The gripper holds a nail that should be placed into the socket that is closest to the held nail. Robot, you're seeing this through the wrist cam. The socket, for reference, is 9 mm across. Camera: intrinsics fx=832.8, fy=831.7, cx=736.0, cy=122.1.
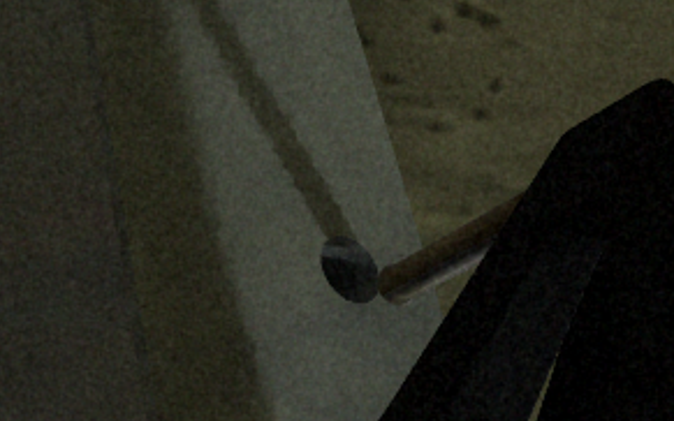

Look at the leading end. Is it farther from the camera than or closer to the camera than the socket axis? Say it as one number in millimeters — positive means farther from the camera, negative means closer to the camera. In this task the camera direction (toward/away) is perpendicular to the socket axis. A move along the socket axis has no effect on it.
0.6
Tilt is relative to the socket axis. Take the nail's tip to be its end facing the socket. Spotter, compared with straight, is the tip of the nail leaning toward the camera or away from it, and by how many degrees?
Away from the camera, 14°
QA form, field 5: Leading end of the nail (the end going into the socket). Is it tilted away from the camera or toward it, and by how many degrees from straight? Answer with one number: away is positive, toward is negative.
14°
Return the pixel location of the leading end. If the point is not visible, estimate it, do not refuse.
(392, 287)
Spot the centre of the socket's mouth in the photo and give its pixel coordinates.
(351, 269)
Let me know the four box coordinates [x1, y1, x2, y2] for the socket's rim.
[320, 235, 379, 303]
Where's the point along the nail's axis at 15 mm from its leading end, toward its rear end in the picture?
(473, 243)
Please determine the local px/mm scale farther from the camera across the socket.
5.5
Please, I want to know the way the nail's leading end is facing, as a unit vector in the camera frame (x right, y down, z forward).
[-0.80, 0.43, 0.43]
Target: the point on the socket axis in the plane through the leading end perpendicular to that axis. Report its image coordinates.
(370, 258)
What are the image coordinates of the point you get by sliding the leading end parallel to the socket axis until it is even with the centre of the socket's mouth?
(372, 298)
